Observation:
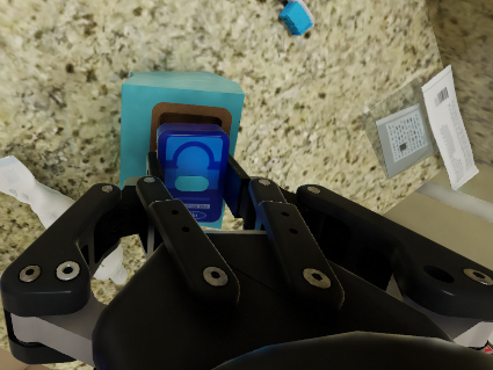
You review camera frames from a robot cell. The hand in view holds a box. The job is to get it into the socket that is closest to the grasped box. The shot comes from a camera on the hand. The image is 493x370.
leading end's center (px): [186, 166]
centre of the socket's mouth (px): [186, 156]
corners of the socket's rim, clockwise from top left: [158, 111], [224, 117], [212, 199], [153, 190]
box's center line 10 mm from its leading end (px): [189, 173]
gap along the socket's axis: 0.0072 m
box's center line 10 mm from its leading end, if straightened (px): [185, 174]
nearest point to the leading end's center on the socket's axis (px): [185, 161]
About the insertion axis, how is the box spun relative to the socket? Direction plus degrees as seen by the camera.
CCW 1.8°
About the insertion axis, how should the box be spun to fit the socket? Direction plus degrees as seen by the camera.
CW 1.8°
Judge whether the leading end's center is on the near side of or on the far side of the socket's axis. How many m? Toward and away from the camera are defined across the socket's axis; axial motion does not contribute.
0.0028 m to the far side
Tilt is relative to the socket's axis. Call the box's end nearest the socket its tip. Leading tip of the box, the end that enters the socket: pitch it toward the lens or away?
Toward the lens
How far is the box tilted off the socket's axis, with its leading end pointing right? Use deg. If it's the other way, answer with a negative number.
-11.1
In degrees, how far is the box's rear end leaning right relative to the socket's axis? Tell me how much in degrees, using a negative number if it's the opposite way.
11.1
